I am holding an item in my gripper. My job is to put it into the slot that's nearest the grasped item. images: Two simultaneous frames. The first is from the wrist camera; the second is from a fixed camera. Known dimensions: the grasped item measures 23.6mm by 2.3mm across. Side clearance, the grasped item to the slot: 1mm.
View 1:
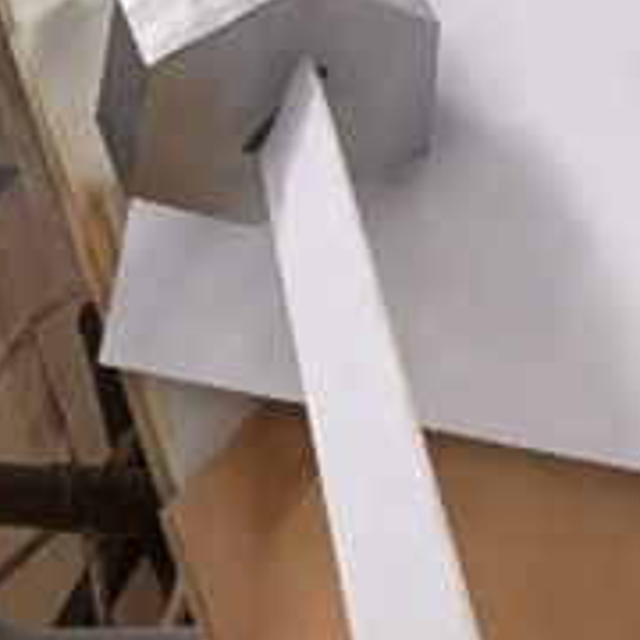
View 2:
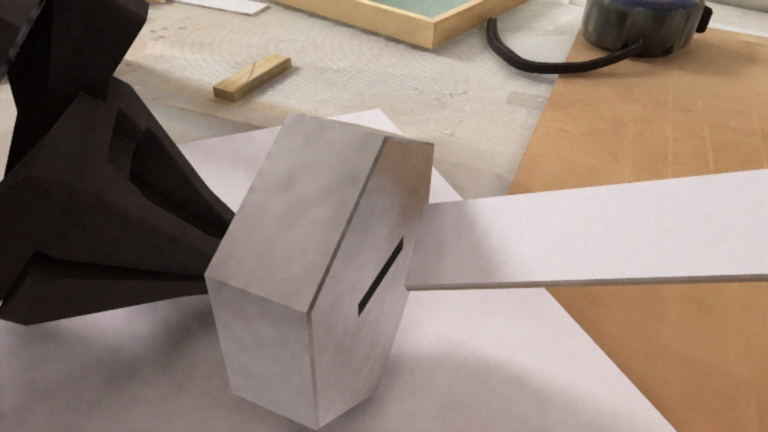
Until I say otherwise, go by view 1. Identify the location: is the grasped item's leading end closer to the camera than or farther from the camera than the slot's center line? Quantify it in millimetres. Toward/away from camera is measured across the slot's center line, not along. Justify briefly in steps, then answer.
View 1: leading end at [286, 107], slot at [284, 110]
View 2: leading end at [416, 245], slot at [382, 274]
Let g be the gap along the axis, d the offset away from view 1's camera, and s the offset to the right in view 1
s ≈ 0.6 mm
In view 1 it looks -0.4 mm out along the axis: 0.8 g + 0.6 d = -0.4
In view 2 it looks -8.7 mm across the axis (down is positive): 0.97 d - 0.25 s = -8.7
Solving: g = 6.1 mm, d = -8.8 mm
Answer: 8.8 mm closer
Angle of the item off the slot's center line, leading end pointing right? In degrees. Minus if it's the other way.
7
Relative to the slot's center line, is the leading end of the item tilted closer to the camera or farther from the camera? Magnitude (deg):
21 degrees farther
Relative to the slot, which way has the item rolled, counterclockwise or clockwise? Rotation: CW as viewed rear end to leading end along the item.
Counterclockwise
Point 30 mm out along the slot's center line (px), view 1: [341, 226]
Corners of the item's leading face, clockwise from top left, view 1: [303, 55], [313, 58], [270, 157], [259, 155]
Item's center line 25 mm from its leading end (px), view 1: [303, 181]
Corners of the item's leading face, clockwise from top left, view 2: [424, 204], [427, 210], [407, 291], [403, 285]
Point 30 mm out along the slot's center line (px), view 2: [507, 316]
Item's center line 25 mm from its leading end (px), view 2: [525, 238]
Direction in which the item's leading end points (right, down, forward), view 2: [-0.89, 0.09, 0.45]
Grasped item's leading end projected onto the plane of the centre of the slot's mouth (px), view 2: [392, 237]
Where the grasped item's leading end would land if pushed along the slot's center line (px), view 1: [275, 85]
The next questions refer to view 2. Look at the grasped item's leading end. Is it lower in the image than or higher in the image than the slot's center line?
Higher
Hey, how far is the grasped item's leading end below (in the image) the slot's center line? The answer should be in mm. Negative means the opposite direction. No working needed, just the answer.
-8.8
